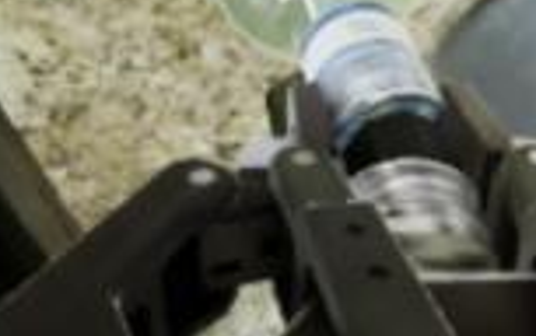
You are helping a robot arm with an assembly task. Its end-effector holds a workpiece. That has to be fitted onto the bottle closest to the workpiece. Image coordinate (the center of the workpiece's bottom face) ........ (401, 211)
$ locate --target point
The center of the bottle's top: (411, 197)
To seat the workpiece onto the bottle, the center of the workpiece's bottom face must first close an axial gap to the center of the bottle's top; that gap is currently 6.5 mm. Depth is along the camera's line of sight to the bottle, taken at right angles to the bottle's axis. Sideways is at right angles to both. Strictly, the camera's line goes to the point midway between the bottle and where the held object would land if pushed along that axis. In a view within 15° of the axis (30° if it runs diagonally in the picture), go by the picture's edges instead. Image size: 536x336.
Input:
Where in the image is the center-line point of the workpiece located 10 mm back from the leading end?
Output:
(409, 249)

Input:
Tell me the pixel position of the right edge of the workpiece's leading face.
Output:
(475, 191)

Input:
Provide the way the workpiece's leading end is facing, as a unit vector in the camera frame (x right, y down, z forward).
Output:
[-0.01, -0.66, 0.75]

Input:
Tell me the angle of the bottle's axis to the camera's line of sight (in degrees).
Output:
49.2

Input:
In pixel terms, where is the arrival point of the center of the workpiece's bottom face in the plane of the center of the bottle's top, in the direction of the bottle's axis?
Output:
(393, 188)

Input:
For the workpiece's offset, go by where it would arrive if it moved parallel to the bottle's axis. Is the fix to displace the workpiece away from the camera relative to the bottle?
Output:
Yes

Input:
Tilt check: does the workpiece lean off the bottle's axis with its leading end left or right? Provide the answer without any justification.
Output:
Right

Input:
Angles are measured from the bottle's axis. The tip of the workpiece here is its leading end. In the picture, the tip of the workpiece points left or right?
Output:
right

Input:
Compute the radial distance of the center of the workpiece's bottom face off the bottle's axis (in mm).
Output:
5.6
